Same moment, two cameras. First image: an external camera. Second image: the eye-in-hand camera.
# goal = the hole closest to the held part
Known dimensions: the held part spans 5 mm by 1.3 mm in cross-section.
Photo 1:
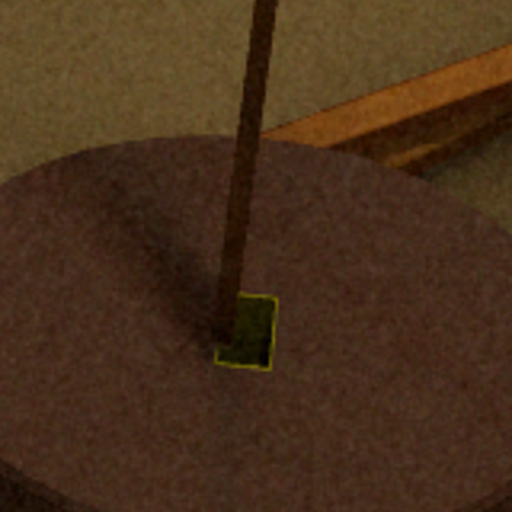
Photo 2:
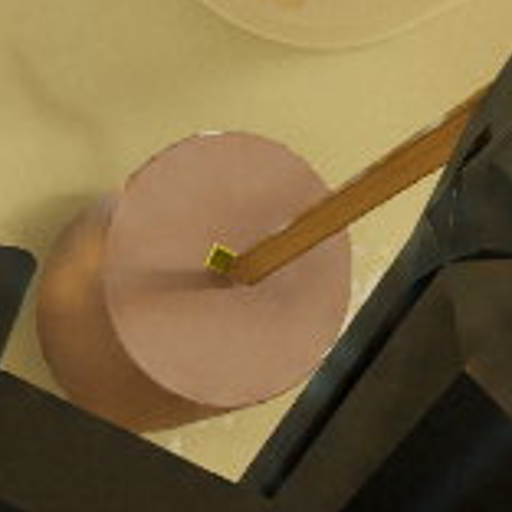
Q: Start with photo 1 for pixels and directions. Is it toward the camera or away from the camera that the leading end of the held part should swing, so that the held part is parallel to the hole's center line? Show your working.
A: If it were straight, the held part would be seen about 53° from end-on
It's seen about 55° from end-on
Its back end leans 55 - 53 = 2° away from the camera, so its leading end points toward the camera
Answer: away
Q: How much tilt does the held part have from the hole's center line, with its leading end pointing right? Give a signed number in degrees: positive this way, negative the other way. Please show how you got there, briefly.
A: Leading end at [222, 337]
20 mm back along its center line: [259, 54]
If it were straight, that would be at [251, 61]
The difference has a component of 6.9 px right
At about 17.29 px/mm, that's 6.9 / 17.29 = 0.4 mm
Its back end leans asin(0.4 / 20) = 1° that way, so its leading end points left
Answer: -1
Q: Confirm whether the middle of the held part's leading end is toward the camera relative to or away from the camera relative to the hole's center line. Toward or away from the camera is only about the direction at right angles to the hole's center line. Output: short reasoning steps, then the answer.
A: Photo 1: leading end at [222, 337], hole at [246, 330]
Photo 2: leading end at [235, 276], hole at [231, 264]
Let g be the gap along the axis, d the offset away from photo 1's camera, and s the offset to the right in photo 1
s ≈ -1.4 mm
In photo 1 it looks -0.5 mm out along the axis: 0.8 g + 0.6 d = -0.5
In photo 2 it looks -0.1 mm out along the axis: 0.33 g - 0.62 d + 0.71 s = -0.1
Solving: g = 0.3 mm, d = -1.3 mm
Answer: toward
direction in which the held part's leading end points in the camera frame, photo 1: [-0.10, 0.84, 0.53]
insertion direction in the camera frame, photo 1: [-0.08, 0.82, 0.56]
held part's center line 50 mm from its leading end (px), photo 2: [342, 206]
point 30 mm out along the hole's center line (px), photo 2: [296, 231]
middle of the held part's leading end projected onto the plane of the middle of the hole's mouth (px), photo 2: [234, 277]
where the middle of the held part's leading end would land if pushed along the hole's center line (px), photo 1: [221, 340]
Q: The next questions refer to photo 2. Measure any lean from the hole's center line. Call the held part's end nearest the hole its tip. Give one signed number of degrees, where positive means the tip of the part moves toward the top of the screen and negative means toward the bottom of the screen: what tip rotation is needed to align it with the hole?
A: 2
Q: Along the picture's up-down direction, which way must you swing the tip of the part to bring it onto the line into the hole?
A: Upward
